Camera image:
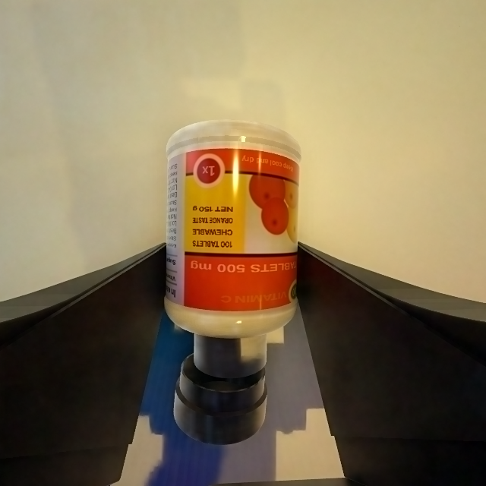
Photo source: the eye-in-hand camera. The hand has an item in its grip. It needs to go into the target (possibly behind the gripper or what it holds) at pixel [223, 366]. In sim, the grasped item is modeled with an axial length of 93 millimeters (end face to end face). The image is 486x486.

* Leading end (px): (230, 357)
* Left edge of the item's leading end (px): (194, 357)
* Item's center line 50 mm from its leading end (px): (232, 245)
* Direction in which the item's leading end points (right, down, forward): [-0.02, 1.00, 0.03]
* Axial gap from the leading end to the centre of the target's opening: 2.9 mm
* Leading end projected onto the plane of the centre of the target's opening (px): (229, 364)

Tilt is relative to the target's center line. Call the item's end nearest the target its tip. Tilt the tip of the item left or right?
Left

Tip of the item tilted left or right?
Right

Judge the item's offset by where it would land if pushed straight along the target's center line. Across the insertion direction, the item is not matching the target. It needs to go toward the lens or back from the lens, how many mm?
Toward the lens, 2.1 mm.

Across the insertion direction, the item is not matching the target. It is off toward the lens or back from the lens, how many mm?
Back from the lens, 2.1 mm.

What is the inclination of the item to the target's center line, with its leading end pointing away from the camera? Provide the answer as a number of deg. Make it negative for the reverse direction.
1
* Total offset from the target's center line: 3.3 mm
